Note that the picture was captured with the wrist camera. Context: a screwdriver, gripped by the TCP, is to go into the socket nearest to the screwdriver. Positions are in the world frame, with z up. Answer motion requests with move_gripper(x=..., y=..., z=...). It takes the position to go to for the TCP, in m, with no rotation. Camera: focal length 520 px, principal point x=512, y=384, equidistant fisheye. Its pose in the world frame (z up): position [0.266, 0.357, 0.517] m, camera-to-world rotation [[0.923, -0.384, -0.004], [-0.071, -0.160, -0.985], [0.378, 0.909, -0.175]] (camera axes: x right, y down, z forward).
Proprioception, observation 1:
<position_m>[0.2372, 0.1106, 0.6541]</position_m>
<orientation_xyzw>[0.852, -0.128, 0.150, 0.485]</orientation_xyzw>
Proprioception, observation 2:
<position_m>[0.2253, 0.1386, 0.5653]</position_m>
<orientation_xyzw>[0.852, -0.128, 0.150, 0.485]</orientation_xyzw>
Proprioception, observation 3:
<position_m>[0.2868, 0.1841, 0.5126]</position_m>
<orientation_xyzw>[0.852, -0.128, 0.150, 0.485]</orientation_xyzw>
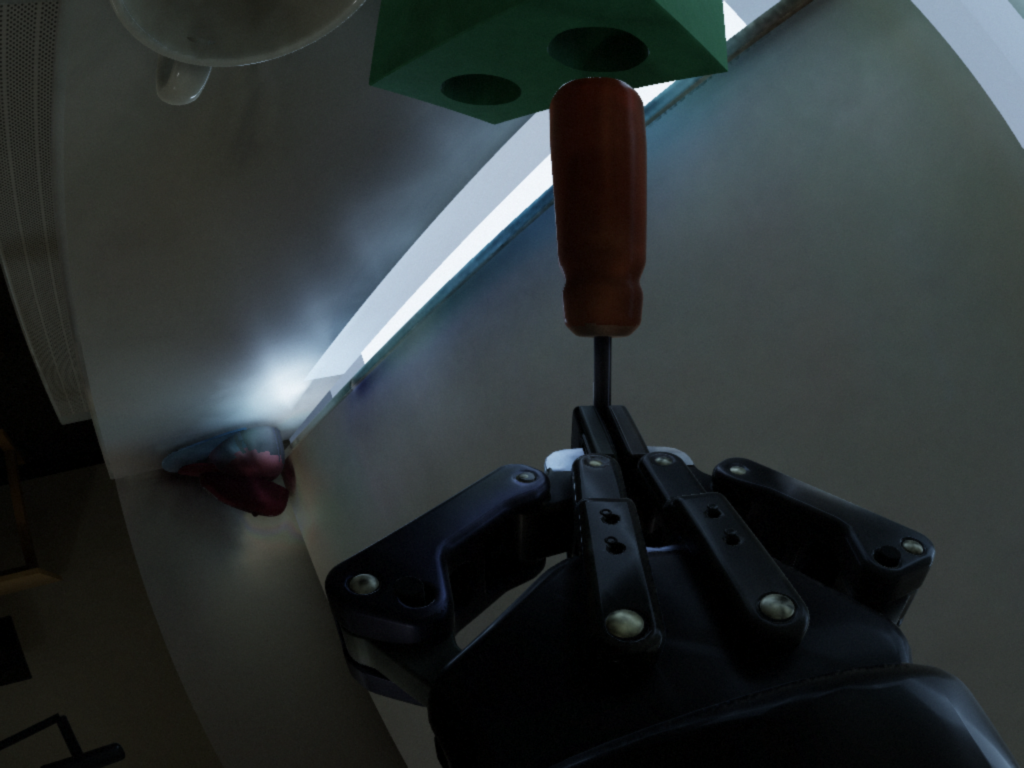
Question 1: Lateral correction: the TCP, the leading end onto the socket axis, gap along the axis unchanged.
move_gripper(x=0.2882, y=0.1790, z=0.5115)
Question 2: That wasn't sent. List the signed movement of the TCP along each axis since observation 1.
[0.0496, 0.0735, -0.1415]
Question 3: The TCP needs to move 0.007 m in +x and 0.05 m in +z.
move_gripper(x=0.2938, y=0.1841, z=0.5626)
